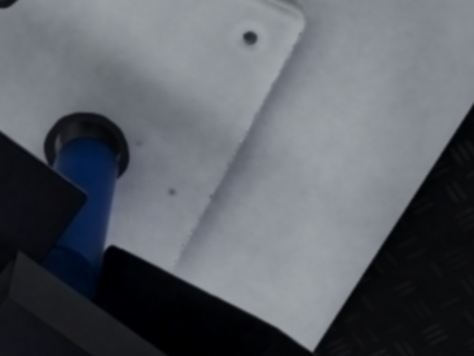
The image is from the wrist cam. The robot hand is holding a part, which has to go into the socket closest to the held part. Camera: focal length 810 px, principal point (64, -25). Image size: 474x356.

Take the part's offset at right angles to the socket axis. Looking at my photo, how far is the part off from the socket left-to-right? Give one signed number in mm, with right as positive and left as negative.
+1.0 mm
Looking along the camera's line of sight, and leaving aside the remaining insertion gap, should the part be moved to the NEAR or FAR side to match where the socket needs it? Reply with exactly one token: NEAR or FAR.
NEAR
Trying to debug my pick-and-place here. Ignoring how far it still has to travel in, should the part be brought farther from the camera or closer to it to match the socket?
Closer
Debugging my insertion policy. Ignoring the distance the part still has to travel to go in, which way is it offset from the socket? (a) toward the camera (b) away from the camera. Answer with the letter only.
b
